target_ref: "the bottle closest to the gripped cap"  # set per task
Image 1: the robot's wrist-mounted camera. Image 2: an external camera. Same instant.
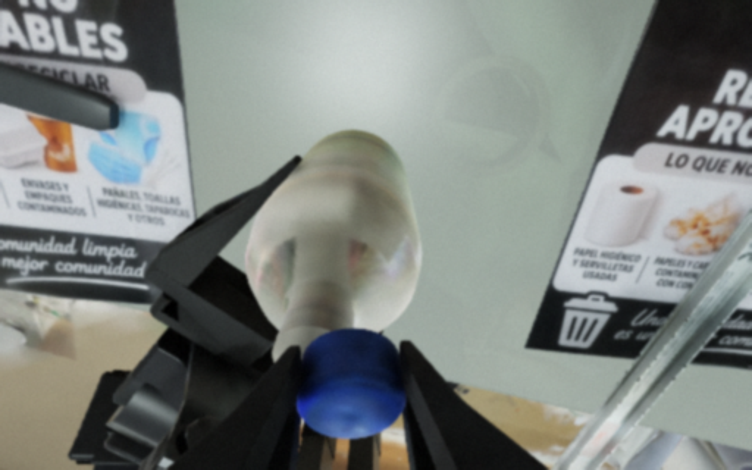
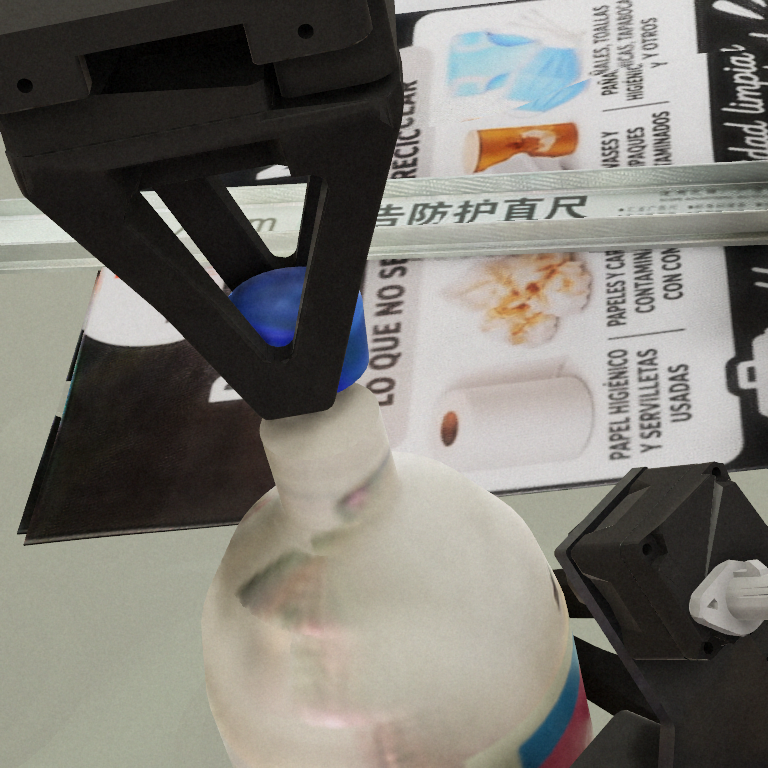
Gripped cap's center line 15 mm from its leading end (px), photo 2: (289, 299)
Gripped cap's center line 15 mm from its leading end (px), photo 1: (351, 411)

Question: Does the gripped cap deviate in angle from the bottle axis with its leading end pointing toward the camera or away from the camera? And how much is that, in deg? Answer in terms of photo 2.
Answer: Toward, 4°
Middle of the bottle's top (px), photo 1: (311, 357)
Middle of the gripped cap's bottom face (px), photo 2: (298, 363)
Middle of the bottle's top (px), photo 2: (319, 419)
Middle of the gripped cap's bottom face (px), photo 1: (351, 362)
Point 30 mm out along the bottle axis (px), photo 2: (283, 298)

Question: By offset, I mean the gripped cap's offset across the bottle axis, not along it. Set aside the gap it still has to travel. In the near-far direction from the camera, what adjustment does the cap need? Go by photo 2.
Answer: Move it nearer the camera.

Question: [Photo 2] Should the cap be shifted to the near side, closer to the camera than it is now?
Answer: Yes
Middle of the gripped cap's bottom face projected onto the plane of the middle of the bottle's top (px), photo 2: (304, 382)
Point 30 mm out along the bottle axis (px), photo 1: (288, 452)
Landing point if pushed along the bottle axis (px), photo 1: (352, 350)

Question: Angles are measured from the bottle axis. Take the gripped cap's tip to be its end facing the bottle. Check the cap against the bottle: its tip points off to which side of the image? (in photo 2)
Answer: Left

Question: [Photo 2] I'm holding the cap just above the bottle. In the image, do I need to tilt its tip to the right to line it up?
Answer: Yes
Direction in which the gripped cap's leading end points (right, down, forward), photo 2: [0.10, 0.83, 0.55]

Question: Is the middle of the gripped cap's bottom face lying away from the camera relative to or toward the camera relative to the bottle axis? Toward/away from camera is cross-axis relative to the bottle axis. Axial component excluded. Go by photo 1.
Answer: Toward
